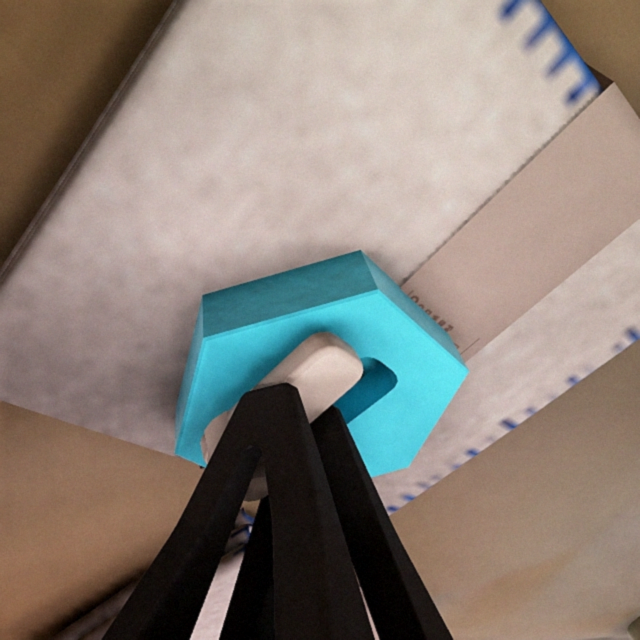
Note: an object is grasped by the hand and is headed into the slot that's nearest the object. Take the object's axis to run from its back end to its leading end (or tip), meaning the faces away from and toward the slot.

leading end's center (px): [275, 396]
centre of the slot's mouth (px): [322, 413]
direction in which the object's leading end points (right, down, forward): [-0.31, -0.60, 0.74]
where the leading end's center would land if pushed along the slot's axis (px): [272, 379]
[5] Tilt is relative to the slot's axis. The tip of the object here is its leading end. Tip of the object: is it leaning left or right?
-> Left.
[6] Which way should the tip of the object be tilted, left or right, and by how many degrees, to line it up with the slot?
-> Right, 8 degrees
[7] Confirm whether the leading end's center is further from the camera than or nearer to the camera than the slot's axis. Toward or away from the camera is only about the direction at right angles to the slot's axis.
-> nearer
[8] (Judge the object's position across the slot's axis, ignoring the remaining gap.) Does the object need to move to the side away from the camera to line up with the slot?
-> Yes
